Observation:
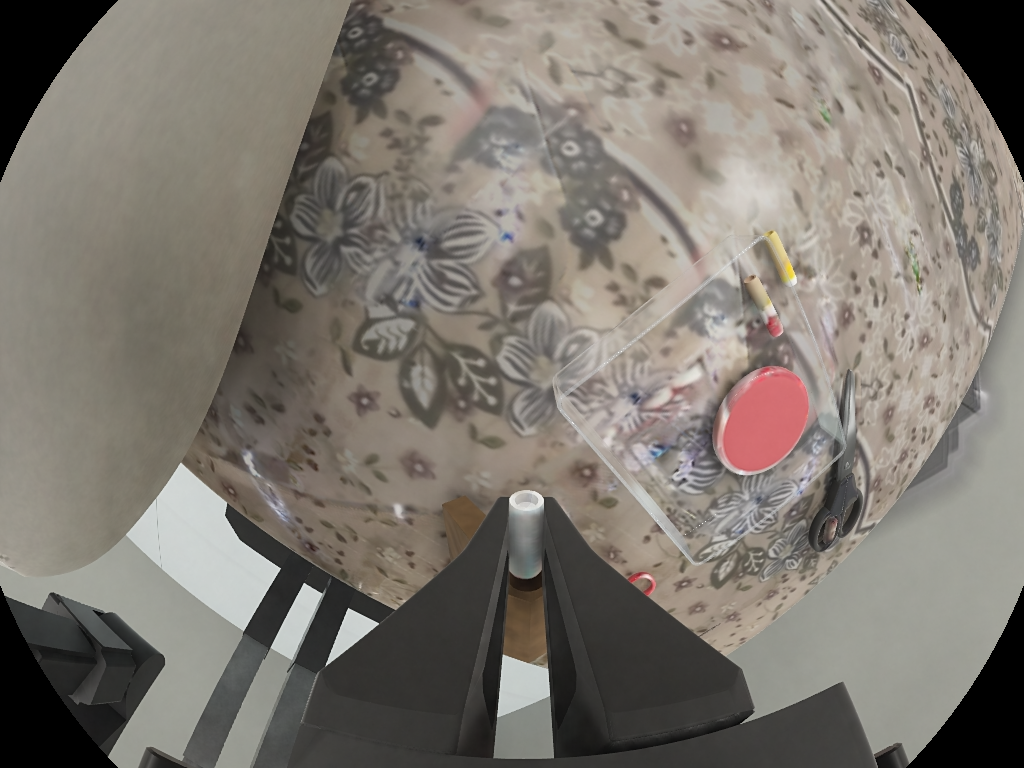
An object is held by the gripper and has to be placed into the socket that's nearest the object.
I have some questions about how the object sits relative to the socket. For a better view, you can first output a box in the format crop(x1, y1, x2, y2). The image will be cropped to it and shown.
crop(460, 490, 590, 620)
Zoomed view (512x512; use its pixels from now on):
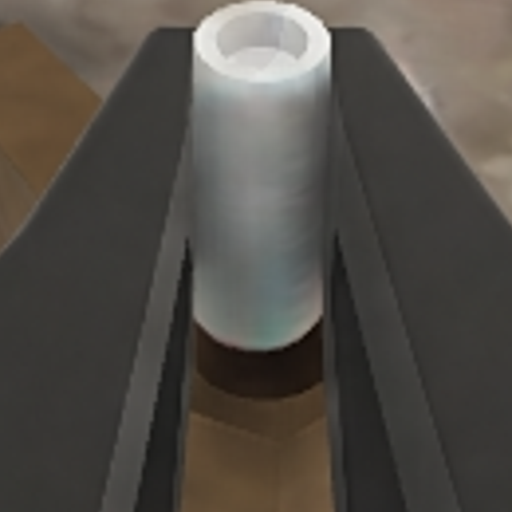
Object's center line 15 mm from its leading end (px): (259, 177)

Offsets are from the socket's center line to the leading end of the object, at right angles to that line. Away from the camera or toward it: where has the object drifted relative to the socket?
Away from it

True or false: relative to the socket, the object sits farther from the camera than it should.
True
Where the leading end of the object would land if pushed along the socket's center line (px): (256, 323)
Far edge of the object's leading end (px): (257, 261)
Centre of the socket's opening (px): (264, 341)
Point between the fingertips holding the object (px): (259, 88)
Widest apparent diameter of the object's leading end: 135 px
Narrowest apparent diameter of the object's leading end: 97 px

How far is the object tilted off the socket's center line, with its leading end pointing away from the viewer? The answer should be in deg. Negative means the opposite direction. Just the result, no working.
0
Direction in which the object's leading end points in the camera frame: [0.01, 0.94, 0.35]
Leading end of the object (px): (256, 309)
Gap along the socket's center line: 2 mm
